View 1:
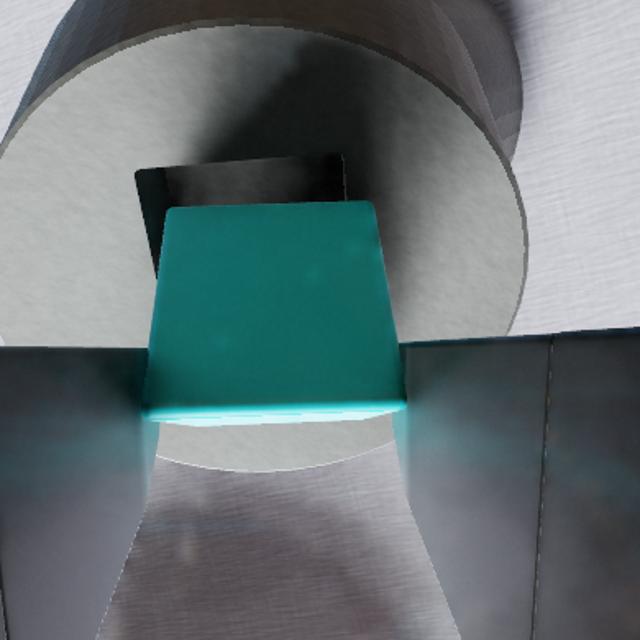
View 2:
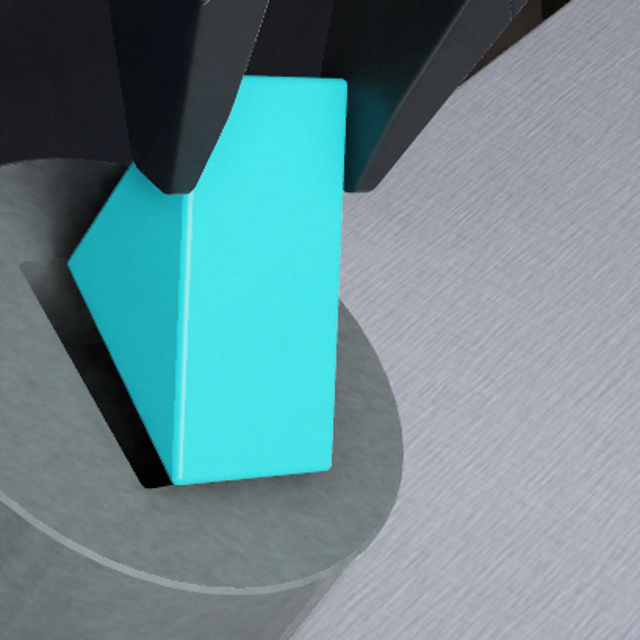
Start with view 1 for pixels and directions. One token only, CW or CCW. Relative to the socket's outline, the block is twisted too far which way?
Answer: CW

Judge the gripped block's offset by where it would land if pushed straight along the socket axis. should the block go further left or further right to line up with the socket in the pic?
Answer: further left

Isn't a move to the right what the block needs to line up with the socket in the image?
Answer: No

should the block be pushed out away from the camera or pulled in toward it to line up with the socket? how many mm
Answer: pulled in toward the camera, 3.7 mm
